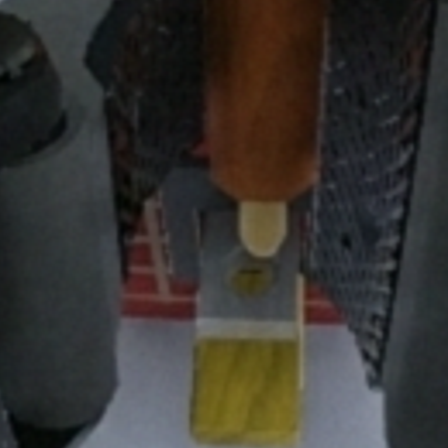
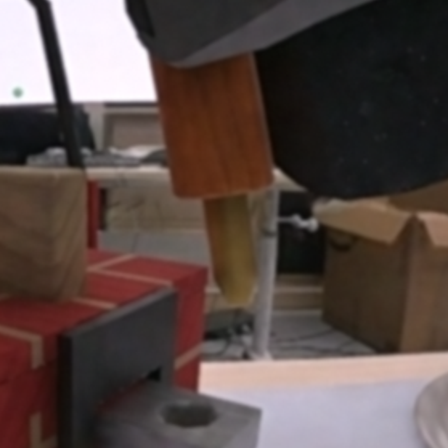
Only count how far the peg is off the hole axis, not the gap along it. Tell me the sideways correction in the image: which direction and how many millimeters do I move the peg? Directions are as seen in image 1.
Left, 1.9 mm
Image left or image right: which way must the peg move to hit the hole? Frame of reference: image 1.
Image left
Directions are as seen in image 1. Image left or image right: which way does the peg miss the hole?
Image right
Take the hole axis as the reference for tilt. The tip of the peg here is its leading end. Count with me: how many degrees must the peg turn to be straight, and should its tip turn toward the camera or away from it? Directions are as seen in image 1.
11 degrees, away from the camera.
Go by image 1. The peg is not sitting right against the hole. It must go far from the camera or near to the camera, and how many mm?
Far from the camera, by 5.9 mm.
